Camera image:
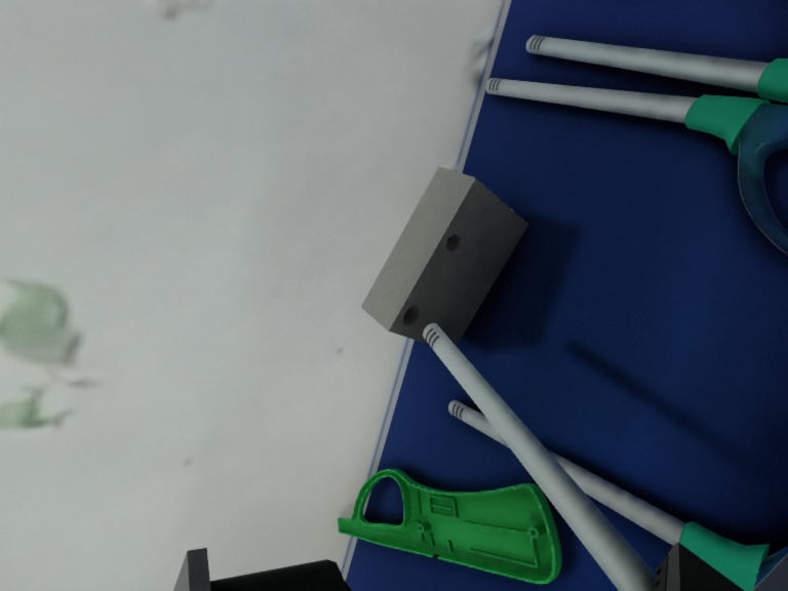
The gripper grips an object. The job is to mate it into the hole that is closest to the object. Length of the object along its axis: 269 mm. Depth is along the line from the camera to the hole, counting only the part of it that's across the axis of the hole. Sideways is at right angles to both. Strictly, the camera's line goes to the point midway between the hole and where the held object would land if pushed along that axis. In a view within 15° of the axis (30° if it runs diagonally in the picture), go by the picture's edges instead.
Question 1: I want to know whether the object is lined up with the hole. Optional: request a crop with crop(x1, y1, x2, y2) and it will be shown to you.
crop(370, 270, 510, 410)
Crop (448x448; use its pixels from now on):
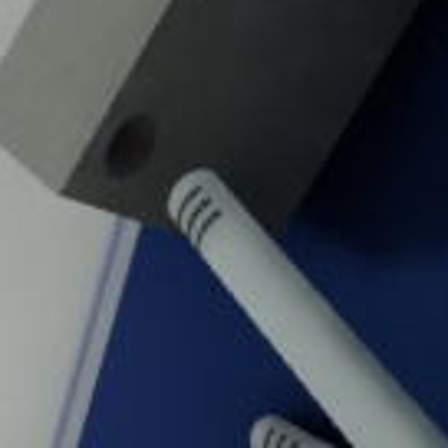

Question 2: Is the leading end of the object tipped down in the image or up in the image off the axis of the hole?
Up

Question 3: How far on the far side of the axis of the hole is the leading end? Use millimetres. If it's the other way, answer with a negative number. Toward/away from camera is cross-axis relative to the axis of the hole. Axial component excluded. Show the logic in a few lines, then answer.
Leading end at (190, 191), hole at (131, 146)
Gap along the axis ≈ 17.9 mm
Pushed straight in, it lands at (109, 128)
Its miss has a component of 27.8 px towards the camera
Scale that way ≈ 5.06 px/mm
Offset = 27.8 / 5.06 = 5.5 mm
Answer: -5.5

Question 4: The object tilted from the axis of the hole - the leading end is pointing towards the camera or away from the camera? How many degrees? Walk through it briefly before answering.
Leading end at (190, 191)
30 mm back along its center line: (317, 332)
If it were straight, that would be at (356, 319)
The difference has a component of 18.8 px towards the camera
At about 5.02 px/mm, that's 18.8 / 5.02 = 3.7 mm
Its rear end leans asin(3.7 / 30) = 7° that way, so its leading end points away from the camera
Answer: 7 degrees away
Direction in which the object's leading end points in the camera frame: [-0.39, -0.45, 0.80]
